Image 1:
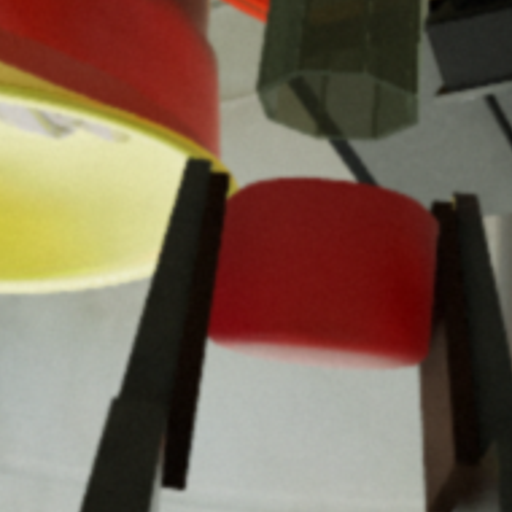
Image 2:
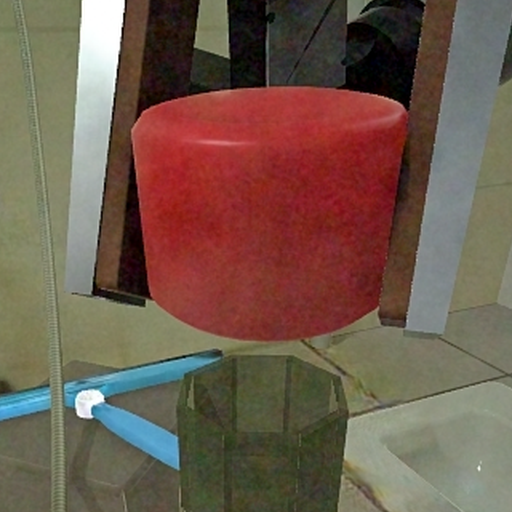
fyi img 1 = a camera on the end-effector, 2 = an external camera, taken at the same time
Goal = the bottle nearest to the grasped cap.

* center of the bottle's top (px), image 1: (338, 108)
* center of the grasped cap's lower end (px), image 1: (332, 205)
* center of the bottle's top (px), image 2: (261, 390)
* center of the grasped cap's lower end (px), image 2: (267, 290)
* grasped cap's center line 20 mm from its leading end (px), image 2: (269, 130)
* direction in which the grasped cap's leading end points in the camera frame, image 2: [0.04, 0.83, 0.56]
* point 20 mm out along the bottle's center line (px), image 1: (327, 231)
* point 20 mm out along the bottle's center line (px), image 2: (267, 257)
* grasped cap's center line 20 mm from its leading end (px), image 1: (317, 338)
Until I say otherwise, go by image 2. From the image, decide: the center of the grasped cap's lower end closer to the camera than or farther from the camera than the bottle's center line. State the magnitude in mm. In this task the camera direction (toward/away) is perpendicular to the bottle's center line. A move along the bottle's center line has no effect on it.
closer, 0.7 mm
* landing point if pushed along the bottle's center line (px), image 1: (340, 110)
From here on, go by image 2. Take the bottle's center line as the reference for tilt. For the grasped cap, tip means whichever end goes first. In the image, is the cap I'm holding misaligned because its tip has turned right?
Yes
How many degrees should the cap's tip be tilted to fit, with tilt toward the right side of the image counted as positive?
-2°
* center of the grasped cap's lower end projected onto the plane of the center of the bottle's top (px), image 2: (263, 392)
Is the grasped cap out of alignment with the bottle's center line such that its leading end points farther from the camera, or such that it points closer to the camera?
farther
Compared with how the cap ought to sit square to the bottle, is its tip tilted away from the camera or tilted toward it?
Away from the camera
